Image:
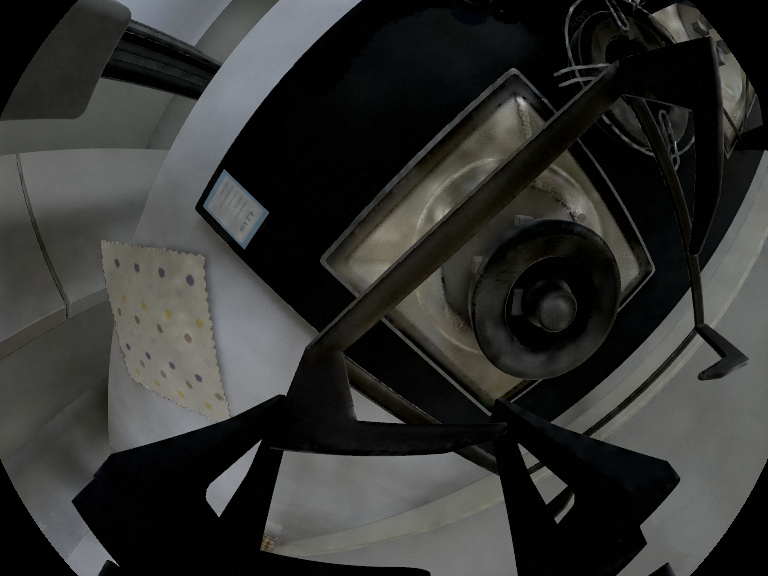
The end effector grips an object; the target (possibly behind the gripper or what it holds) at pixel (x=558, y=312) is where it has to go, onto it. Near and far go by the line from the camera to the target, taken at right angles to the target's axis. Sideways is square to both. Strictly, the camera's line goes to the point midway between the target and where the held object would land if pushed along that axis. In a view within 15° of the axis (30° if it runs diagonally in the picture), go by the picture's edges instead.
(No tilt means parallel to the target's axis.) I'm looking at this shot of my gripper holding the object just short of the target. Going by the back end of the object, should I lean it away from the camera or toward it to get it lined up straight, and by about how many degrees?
Toward the camera, 8.2°
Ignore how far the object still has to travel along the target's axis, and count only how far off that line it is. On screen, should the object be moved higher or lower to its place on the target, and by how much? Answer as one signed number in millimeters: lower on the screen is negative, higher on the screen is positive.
+1.6 mm
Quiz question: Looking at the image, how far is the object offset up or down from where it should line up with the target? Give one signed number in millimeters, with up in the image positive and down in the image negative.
-1.6 mm
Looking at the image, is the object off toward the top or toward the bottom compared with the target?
It's off toward the bottom of the image.
